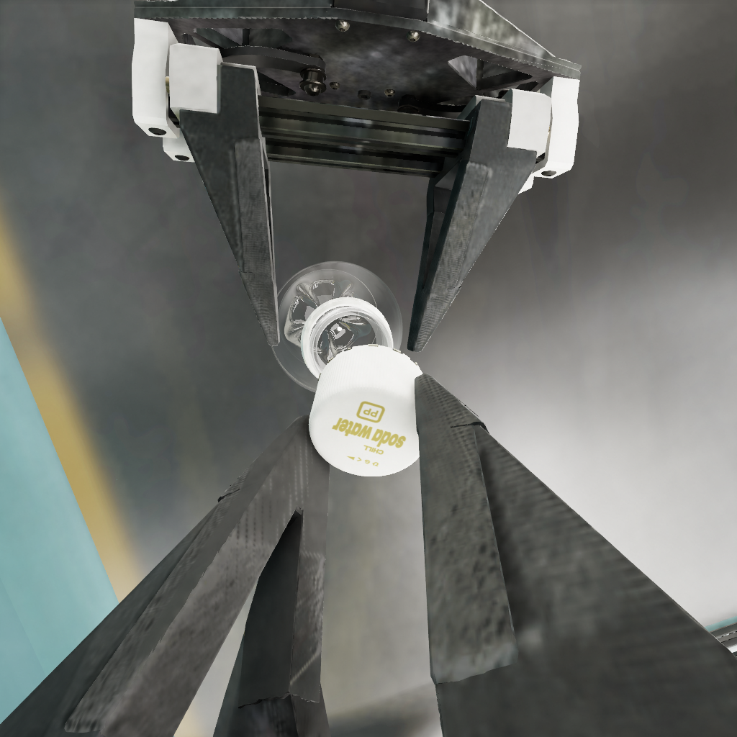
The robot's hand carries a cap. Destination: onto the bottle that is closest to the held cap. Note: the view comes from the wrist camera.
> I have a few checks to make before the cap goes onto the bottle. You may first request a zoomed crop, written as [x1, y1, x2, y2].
[220, 310, 440, 530]
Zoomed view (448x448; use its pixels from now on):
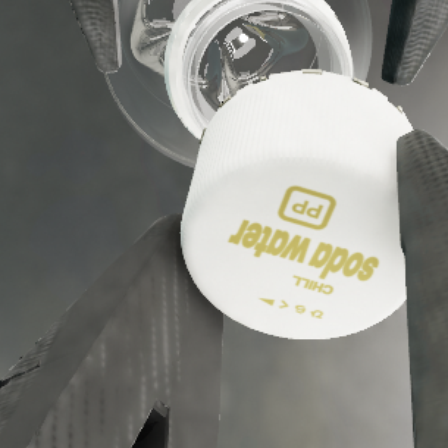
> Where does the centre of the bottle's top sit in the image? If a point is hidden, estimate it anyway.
(270, 83)
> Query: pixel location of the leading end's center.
(310, 166)
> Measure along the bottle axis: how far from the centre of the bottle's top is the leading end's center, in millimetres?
Can't tell exactly when looking along the axis: probably 9 to 23 mm. A look from the side would help.
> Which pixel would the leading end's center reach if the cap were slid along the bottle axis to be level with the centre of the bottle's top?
(298, 146)
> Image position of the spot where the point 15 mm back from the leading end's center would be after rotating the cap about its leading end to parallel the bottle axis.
(328, 192)
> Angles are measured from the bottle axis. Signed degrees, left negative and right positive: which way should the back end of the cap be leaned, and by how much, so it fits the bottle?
+10.6°
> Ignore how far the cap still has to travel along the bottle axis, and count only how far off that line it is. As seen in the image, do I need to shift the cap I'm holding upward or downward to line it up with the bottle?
upward
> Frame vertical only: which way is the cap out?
Toward the bottom
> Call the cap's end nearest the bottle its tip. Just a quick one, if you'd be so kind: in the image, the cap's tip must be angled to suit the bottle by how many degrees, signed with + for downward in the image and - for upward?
+23.6°
